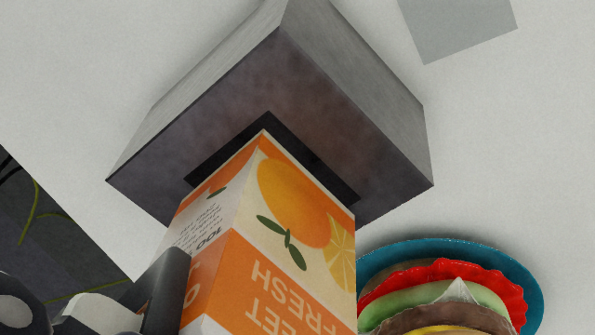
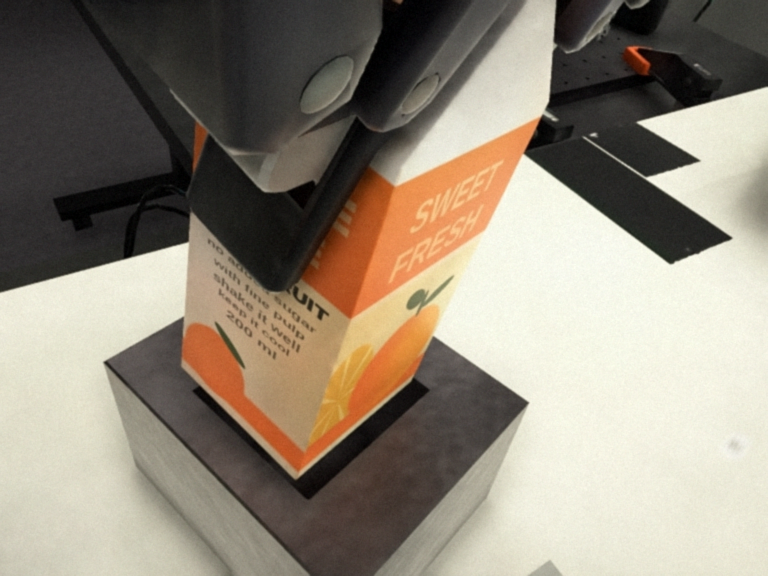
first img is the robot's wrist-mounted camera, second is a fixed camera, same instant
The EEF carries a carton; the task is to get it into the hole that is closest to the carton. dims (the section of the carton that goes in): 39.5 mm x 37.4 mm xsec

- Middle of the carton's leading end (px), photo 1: [267, 208]
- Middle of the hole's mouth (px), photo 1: [271, 188]
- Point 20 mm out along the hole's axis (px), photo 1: [260, 233]
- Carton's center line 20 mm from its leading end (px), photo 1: [257, 248]
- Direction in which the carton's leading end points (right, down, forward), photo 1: [0.09, -0.48, 0.87]
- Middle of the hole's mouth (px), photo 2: [314, 390]
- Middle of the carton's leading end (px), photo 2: [301, 374]
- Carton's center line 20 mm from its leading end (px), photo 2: [316, 316]
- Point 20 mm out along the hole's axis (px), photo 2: [317, 333]
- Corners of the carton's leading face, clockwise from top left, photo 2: [180, 366], [306, 293], [411, 381], [295, 480]
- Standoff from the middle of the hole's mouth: 6 mm
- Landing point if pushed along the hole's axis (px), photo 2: [301, 389]
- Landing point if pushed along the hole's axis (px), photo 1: [270, 196]
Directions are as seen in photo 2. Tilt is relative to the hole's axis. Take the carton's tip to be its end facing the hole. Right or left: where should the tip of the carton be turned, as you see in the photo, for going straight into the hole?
right
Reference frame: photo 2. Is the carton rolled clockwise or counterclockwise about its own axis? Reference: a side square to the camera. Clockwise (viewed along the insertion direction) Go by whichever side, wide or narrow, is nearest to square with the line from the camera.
Clockwise
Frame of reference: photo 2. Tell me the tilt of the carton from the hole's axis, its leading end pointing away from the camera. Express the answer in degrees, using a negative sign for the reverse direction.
+1
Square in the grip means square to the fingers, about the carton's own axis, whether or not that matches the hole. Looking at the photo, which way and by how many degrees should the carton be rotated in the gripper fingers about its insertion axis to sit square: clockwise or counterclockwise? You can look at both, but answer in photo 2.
counterclockwise, 3°
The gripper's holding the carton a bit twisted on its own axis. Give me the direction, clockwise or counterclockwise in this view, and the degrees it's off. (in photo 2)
Clockwise, 3°
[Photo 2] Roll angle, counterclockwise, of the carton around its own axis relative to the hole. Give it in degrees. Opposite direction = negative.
+1
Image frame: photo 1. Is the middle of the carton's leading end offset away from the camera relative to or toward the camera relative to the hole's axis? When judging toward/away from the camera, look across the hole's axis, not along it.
Away
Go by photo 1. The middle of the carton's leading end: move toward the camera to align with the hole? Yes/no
Yes
